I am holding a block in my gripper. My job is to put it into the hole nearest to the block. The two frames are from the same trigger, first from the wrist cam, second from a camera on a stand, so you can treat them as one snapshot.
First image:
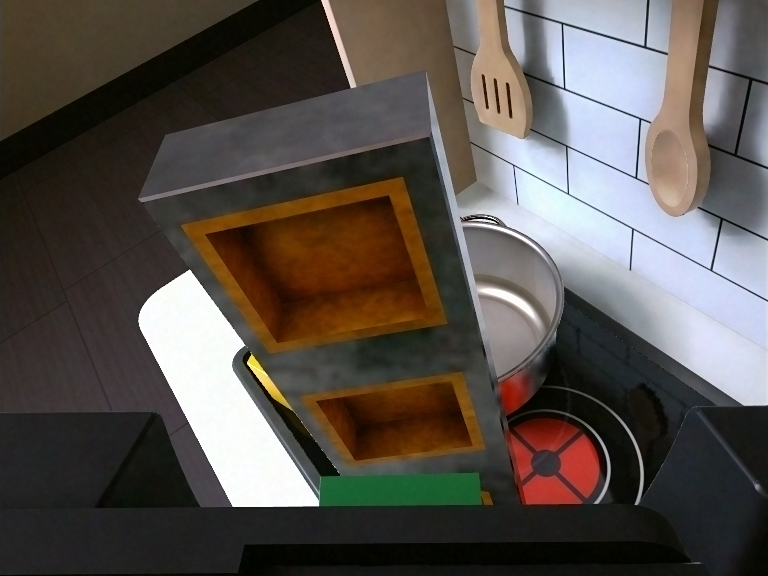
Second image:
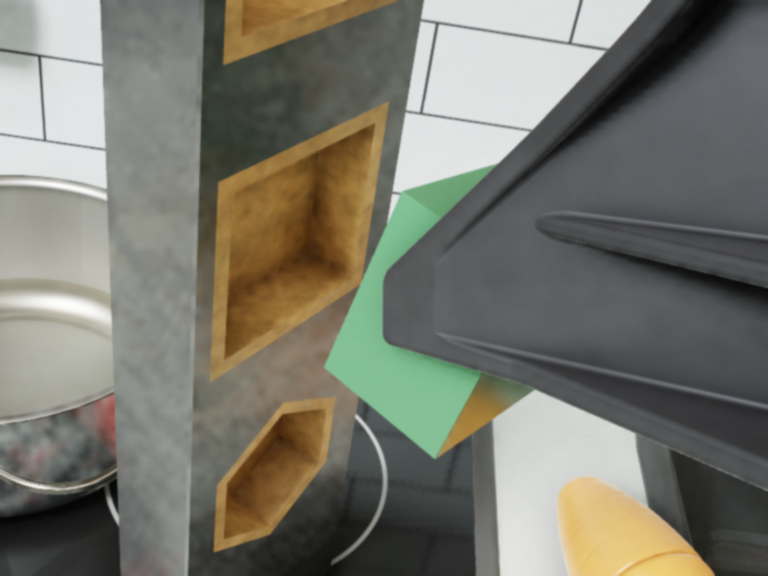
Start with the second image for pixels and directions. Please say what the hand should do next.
Swing the block's back end 6° up in the image and 4° toward the camera, pivoting on its leading end. Twist it 12° counterclockwise, as seen from its back end. Move the block 8 mm down in the image and 4 mm away from the camera. Then guide it straight in.
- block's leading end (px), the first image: (400, 496)
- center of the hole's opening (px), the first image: (398, 424)
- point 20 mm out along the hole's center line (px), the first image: (399, 487)
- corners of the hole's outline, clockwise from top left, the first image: (315, 401), (451, 381), (473, 445), (355, 460)
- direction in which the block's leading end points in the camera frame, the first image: [-0.01, -0.82, 0.57]
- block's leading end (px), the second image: (421, 259)
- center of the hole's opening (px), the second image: (300, 240)
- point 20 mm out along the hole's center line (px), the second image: (379, 287)
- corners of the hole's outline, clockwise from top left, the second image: (232, 192), (375, 122), (352, 277), (224, 360)
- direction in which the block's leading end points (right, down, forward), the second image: [-0.74, -0.57, 0.36]
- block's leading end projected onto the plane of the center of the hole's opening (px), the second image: (312, 198)
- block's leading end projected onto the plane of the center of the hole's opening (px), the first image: (399, 408)
